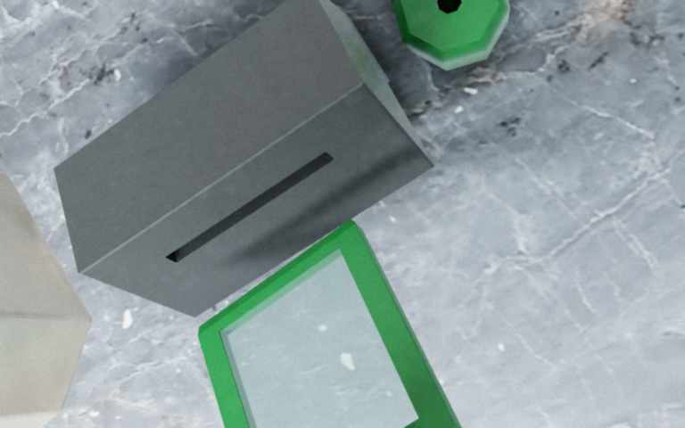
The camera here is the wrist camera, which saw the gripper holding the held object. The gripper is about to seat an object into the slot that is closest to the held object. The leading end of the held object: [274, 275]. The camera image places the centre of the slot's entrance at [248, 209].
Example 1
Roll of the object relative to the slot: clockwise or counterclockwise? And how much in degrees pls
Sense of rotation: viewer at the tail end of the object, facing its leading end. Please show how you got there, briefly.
Across its leading end, its midline runs from [200, 327] to [352, 219]
Matched to the slot, that would run from [199, 326] to [354, 221]
So it's rolled about 2° counterclockwise
Answer: 2° counterclockwise

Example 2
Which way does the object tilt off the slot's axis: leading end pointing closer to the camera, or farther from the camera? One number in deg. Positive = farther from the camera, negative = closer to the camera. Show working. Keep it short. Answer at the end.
If it were straight, the object would be seen about 62° from end-on
It's seen about 55° from end-on
Its tail end leans 62 - 55 = 7° closer to the camera, so its leading end points farther from the camera
Answer: 7

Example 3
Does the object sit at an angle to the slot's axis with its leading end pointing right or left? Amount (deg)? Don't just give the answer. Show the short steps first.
Leading end at [274, 275]
30 mm back along its center line: [311, 368]
If it were straight, that would be at [313, 374]
The difference has a component of 0.1 px left
At about 4.07 px/mm, that's 0.1 / 4.07 = 0.0 mm
Its tail end leans asin(0.0 / 30) = 0° that way
Answer: 0°

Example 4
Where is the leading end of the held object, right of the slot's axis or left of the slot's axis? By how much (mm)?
0.2 mm right

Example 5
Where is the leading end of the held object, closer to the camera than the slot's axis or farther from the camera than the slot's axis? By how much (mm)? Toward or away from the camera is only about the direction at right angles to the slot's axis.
4.2 mm farther

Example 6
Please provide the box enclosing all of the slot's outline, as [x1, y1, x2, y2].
[165, 151, 334, 262]

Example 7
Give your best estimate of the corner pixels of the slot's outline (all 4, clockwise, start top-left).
[165, 257], [325, 151], [334, 159], [176, 262]

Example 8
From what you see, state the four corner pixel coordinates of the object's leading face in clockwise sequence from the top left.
[197, 326], [349, 217], [355, 222], [204, 329]

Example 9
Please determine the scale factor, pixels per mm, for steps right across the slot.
3.6

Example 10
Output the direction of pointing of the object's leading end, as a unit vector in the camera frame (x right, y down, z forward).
[-0.35, -0.72, 0.60]

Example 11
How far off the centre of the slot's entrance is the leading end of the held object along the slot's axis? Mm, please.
20.2 mm

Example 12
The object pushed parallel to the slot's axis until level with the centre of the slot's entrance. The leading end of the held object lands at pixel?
[251, 216]
